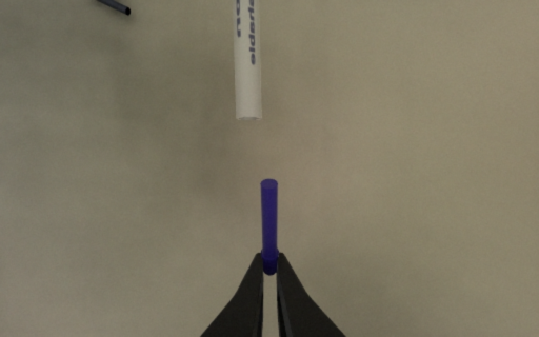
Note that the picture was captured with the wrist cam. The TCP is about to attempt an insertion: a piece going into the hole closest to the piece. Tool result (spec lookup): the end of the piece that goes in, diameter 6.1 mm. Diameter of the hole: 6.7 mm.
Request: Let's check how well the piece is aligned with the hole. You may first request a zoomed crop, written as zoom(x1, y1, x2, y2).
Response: zoom(180, 80, 400, 300)
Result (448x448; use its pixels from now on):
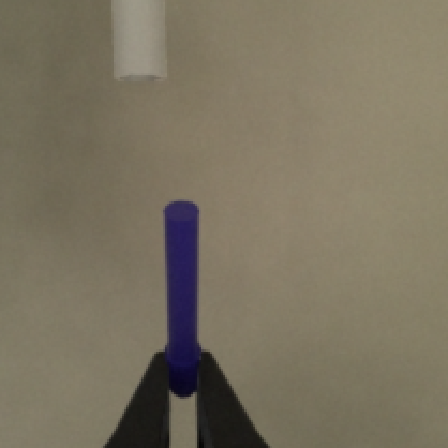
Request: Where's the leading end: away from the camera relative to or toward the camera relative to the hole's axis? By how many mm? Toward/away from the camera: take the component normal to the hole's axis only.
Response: Away, 2.6 mm
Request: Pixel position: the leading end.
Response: [181, 210]
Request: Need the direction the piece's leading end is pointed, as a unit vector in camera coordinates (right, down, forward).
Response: [-0.01, -0.85, -0.53]
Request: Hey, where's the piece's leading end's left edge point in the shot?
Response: [163, 211]
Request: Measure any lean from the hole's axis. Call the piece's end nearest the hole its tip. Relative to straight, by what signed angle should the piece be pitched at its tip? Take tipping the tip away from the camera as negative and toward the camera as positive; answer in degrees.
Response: -28°
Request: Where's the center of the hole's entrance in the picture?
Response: [140, 78]
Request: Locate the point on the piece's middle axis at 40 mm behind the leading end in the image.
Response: [183, 360]
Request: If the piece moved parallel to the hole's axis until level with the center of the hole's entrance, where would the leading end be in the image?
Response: [178, 80]
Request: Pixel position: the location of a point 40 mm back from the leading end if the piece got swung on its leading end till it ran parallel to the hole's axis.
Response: [186, 436]
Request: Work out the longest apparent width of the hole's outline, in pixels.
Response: 43 px
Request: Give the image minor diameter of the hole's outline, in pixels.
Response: 7 px
